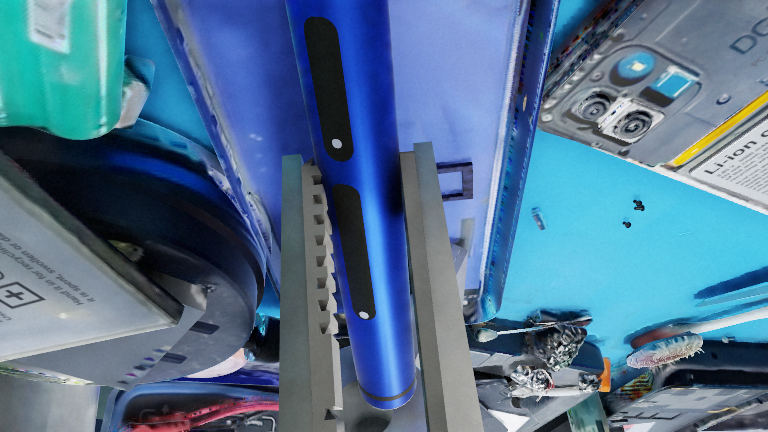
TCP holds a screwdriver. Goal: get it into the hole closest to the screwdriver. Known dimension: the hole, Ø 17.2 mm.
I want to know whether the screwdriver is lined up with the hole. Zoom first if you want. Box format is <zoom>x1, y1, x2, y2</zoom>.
<zoom>290, 182, 540, 432</zoom>
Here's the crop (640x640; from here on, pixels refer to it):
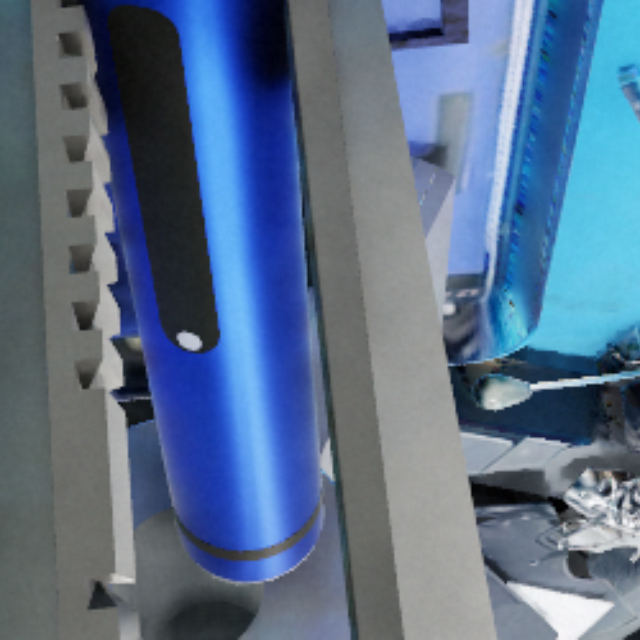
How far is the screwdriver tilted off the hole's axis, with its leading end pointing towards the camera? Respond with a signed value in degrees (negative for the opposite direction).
12.6
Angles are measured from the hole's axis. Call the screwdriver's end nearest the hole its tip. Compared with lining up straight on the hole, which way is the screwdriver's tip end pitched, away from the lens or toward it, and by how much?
Toward the lens, 12.6°
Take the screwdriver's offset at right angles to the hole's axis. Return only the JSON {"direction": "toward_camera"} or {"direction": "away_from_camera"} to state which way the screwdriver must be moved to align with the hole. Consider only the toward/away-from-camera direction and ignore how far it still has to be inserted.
{"direction": "toward_camera"}
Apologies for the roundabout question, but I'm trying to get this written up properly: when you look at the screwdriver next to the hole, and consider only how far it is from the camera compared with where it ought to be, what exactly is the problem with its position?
It's too far from the camera
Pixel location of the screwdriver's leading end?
(251, 523)
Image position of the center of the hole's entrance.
(188, 580)
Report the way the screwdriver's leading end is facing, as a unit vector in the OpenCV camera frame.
[0.08, 0.75, 0.66]
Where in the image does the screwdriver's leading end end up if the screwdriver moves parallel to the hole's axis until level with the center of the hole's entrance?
(253, 536)
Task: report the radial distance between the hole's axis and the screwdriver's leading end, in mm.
8.7
